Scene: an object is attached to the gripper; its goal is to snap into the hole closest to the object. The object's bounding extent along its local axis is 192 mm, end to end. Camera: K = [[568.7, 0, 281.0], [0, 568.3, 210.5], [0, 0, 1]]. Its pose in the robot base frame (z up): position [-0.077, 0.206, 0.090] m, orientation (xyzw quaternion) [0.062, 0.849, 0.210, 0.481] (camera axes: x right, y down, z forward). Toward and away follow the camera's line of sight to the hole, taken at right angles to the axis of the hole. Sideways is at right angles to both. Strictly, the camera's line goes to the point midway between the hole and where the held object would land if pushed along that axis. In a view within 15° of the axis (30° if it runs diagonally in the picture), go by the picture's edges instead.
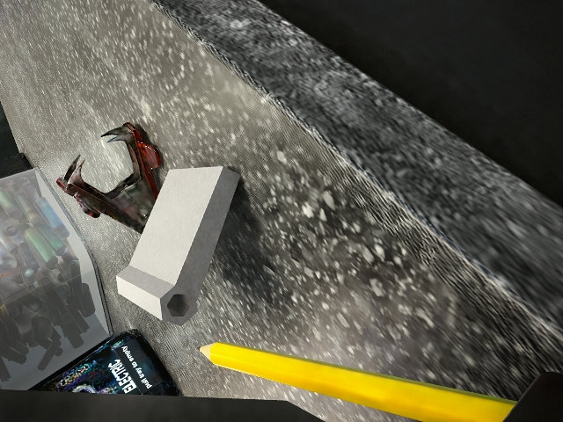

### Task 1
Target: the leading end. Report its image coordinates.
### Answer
(197, 347)
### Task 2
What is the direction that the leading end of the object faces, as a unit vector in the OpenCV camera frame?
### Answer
[-0.61, 0.07, 0.79]
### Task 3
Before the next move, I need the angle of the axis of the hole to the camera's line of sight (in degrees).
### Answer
23
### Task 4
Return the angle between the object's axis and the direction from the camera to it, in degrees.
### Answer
30
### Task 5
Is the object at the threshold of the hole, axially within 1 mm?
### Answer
no
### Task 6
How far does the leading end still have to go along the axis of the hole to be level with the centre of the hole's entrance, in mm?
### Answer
25 mm
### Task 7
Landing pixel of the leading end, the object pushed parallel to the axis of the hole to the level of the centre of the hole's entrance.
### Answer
(170, 330)
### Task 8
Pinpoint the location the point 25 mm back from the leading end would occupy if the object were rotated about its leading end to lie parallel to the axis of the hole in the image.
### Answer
(231, 370)
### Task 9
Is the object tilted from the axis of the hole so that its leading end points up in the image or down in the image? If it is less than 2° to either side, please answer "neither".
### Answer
down
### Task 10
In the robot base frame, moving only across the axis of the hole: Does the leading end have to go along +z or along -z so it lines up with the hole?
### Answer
-z
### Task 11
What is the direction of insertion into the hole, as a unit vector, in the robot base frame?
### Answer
[1.00, 0.06, 0.00]
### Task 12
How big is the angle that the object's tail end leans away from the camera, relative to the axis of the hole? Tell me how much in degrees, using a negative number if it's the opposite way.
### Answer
2
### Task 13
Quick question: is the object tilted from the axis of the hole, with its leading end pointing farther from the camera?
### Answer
no
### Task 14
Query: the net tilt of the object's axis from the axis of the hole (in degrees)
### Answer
10
